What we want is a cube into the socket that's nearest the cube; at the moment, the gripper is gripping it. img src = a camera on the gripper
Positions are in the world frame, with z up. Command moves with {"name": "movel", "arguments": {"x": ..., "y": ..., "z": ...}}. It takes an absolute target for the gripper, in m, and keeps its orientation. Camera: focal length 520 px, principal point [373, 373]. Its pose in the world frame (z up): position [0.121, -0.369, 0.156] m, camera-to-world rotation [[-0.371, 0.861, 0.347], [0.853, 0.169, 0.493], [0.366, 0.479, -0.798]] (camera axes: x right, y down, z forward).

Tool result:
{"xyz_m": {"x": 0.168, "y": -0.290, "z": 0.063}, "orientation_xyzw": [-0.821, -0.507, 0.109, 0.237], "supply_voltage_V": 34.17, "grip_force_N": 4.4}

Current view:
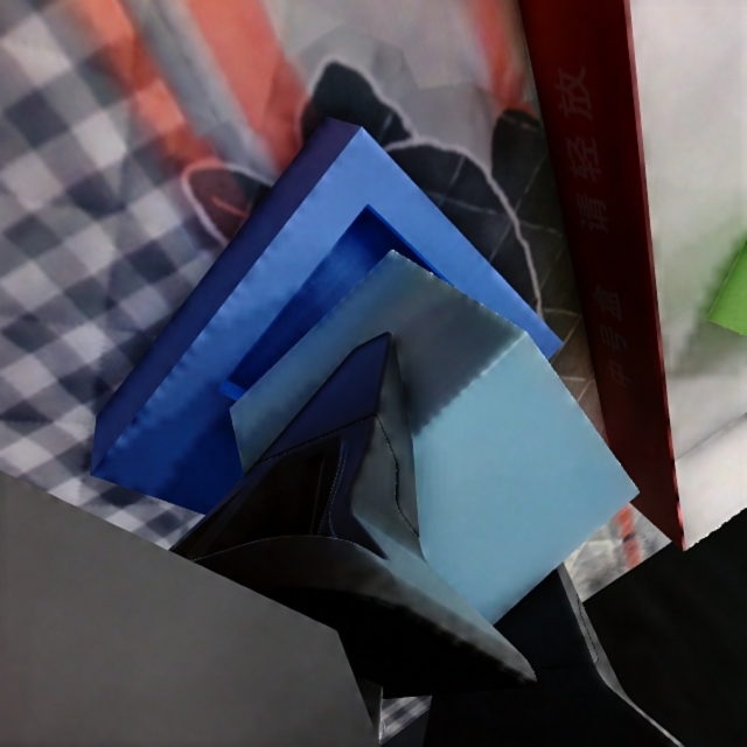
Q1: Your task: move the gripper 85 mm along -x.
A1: {"name": "movel", "arguments": {"x": 0.083, "y": -0.290, "z": 0.063}}
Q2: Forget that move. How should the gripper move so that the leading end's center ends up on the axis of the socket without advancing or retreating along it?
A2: {"name": "movel", "arguments": {"x": 0.161, "y": -0.292, "z": 0.063}}
